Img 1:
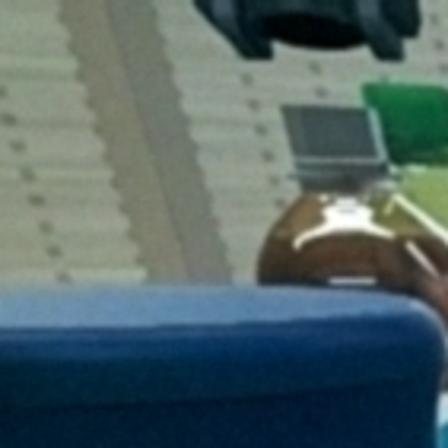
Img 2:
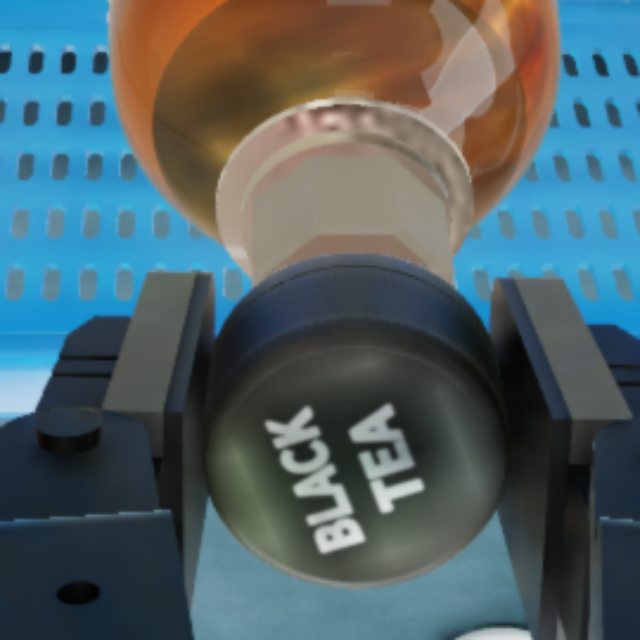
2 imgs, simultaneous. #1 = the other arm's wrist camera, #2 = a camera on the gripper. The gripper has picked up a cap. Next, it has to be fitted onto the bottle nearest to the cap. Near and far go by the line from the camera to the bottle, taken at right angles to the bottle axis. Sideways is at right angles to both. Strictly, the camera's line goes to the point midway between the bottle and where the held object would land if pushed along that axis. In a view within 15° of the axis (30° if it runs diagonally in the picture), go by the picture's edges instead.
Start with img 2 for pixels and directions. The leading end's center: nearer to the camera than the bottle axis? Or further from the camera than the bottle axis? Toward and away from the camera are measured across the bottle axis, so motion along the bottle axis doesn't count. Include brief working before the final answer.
Img 2: leading end at [352, 383], bottle at [350, 303]
Img 1: leading end at [311, 31], bottle at [328, 107]
Let g be the gap along the axis, d the offset away from img 2's camera, and s the offset to the right in img 2
s ≈ -0.3 mm
In img 2 it looks 8.3 mm out along the axis: 0.66 g + 0.75 d = 8.3
In img 1 it looks 18.6 mm out along the axis: 1.0 g + 0.02 d = 18.6
Solving: g = 18.7 mm, d = -5.4 mm
Answer: nearer

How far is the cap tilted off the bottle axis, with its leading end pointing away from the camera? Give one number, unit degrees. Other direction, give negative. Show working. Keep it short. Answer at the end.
If it were straight, the cap would be seen about 44° from end-on
It's seen about 29° from end-on
Its tail end leans 44 - 29 = 15° nearer to the camera, so its leading end points further from the camera
Answer: 15
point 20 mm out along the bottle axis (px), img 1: [307, 25]
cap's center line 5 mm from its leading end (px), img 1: [307, 11]
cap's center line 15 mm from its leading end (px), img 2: [355, 460]
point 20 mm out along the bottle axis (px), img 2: [359, 428]
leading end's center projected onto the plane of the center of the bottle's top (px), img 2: [345, 266]
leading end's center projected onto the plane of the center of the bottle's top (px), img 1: [330, 107]

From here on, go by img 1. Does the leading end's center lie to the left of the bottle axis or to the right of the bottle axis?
right

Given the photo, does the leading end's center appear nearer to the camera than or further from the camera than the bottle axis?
further

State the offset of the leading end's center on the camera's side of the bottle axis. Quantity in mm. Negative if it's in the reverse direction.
-5.4
